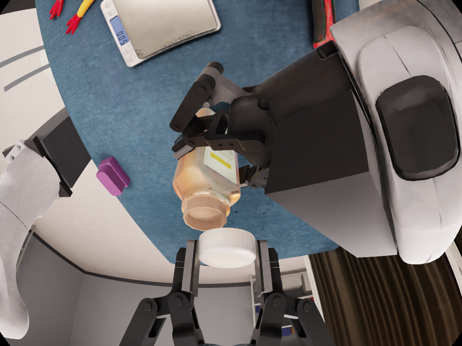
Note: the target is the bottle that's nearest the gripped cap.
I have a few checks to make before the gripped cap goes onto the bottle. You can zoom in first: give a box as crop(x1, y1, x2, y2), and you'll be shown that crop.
crop(130, 140, 290, 300)
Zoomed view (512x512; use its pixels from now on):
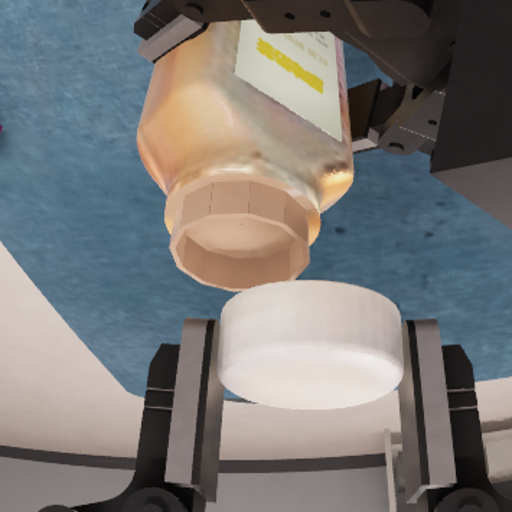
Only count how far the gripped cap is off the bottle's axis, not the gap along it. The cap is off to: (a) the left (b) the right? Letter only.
b
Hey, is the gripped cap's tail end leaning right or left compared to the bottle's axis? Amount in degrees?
Left, 1°
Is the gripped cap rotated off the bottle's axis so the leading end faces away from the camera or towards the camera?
Towards
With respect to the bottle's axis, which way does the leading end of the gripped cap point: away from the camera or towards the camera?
Towards
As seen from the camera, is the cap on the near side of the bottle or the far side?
near
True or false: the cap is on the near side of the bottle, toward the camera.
True
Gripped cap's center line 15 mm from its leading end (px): [310, 382]
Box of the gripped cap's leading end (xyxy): [221, 277, 399, 354]
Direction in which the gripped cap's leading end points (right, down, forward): [-0.01, -0.70, 0.71]
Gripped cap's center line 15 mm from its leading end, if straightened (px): [311, 381]
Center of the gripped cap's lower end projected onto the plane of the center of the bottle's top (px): [309, 249]
